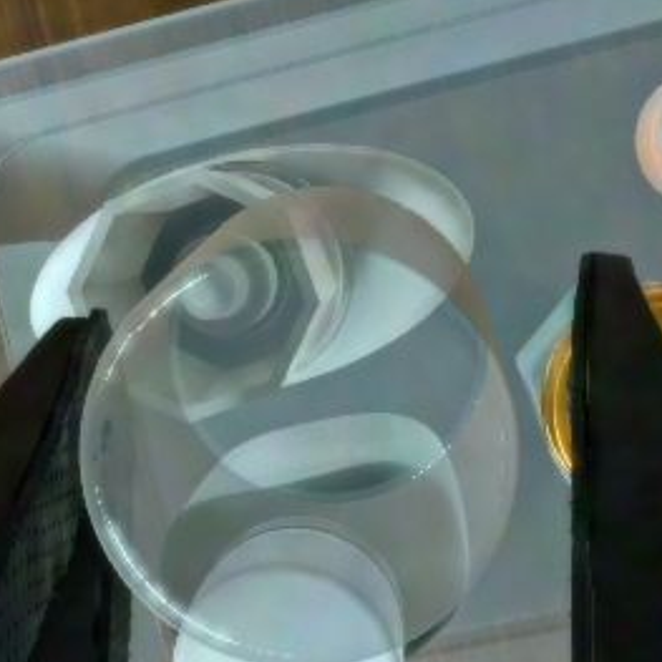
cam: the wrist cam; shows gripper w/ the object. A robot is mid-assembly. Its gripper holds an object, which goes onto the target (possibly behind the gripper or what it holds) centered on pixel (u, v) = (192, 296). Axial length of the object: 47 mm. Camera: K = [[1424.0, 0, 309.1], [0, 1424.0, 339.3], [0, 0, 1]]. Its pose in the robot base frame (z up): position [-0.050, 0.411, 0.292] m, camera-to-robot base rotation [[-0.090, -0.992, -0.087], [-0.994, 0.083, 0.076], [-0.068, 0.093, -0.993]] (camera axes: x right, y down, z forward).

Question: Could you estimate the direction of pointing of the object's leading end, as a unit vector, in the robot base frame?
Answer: [0.07, 0.00, -1.00]
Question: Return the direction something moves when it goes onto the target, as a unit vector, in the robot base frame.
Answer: [0.00, 0.00, -1.00]
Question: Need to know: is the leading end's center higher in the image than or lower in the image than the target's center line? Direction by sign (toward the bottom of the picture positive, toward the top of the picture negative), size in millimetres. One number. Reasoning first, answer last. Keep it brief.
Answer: Leading end at [327, 346], target at [192, 296]
Gap along the axis ≈ 4.6 mm
Pushed straight on, it lands at [330, 342]
Its miss has a component of 45.1 px toward the bottom of the picture
Scale that way ≈ 9.77 px/mm
Offset = 45.1 / 9.77 = 4.6 mm
Answer: 4.6
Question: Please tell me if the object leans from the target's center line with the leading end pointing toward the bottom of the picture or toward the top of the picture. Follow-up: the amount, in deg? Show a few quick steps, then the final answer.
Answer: Leading end at [327, 346]
30 mm back along its center line: [310, 411]
If it were straight, that would be at [306, 384]
The difference has a component of 26.6 px toward the bottom of the picture
At about 12.75 px/mm, that's 26.6 / 12.75 = 2.1 mm
Its tail end leans asin(2.1 / 30) = 4° that way, so its leading end points toward the top of the picture
Answer: 4° up
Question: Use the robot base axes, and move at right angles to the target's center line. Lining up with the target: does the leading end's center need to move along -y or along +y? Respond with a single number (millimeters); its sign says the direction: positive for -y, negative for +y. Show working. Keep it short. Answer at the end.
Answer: Move right ≈ -14.1 mm, along [-0.09, -1.00, 0.00]
Move toward the bottom of the picture ≈ -4.6 mm, along [-1.00, 0.09, 0.00]
y: -14.1 × -1.0 + -4.6 × 0.09 = 13.7 mm
Answer: -13.7
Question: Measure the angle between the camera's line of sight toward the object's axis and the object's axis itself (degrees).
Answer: 10
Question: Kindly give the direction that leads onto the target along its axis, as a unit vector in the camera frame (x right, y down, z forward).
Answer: [0.07, -0.09, 0.99]
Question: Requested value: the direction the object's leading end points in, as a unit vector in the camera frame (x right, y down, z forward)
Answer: [0.06, -0.16, 0.99]
